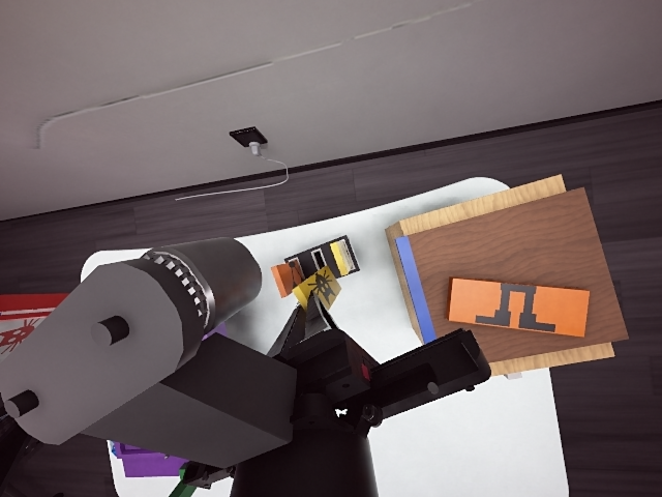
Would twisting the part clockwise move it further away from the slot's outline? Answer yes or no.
No
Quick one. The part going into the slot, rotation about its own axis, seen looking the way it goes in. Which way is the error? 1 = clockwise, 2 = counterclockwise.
2
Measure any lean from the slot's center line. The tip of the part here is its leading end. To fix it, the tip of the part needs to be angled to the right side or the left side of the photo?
It needs to be angled to the left side.
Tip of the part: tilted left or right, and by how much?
Right by 4.8°
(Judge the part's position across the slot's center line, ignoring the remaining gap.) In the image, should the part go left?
Yes
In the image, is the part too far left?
No
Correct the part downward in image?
No
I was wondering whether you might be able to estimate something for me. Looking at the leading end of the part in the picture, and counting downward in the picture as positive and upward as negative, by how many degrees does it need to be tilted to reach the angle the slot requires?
+4.4°
